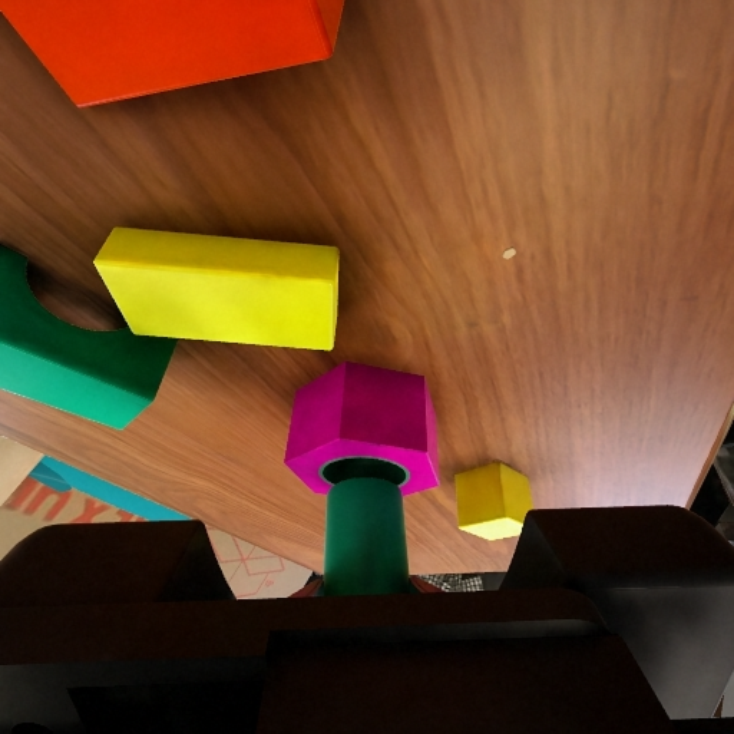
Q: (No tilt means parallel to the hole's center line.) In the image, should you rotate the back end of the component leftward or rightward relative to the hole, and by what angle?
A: Leftward, 3.4°

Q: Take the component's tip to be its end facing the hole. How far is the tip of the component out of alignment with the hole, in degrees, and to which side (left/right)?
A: 3.4 degrees, left

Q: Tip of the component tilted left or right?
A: Left

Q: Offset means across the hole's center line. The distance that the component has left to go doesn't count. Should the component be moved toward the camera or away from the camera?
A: toward the camera

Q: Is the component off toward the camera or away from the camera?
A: away from the camera

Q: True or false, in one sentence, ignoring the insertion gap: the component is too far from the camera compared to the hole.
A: True, it is too far from the camera.

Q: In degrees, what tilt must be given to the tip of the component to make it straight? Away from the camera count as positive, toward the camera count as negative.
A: -6.3°

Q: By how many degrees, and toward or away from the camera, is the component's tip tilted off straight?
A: 6.3 degrees, away from the camera.
